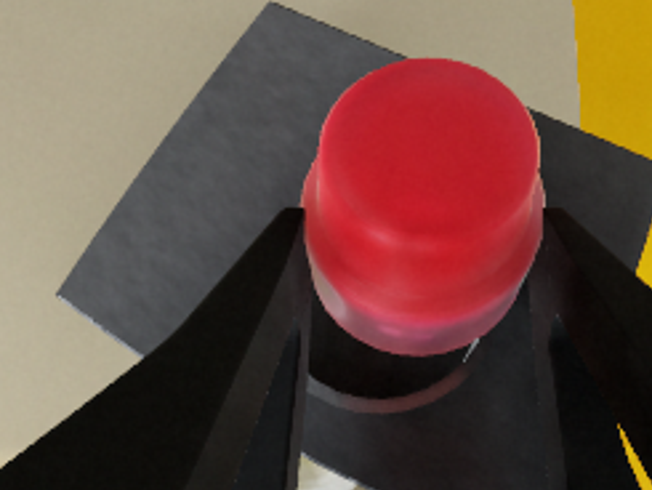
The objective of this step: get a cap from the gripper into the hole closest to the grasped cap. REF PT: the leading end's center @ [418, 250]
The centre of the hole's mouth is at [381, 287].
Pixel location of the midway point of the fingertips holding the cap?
[422, 241]
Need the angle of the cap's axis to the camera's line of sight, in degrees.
27 degrees
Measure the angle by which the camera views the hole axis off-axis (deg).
15 degrees
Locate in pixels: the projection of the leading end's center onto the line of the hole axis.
[380, 280]
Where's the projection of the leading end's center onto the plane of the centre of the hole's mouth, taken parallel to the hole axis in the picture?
[417, 257]
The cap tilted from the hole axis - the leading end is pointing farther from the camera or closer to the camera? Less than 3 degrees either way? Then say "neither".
Closer
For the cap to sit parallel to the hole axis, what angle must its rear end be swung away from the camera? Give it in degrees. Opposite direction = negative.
-8
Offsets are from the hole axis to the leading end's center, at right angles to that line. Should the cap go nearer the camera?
Yes
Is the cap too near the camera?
No
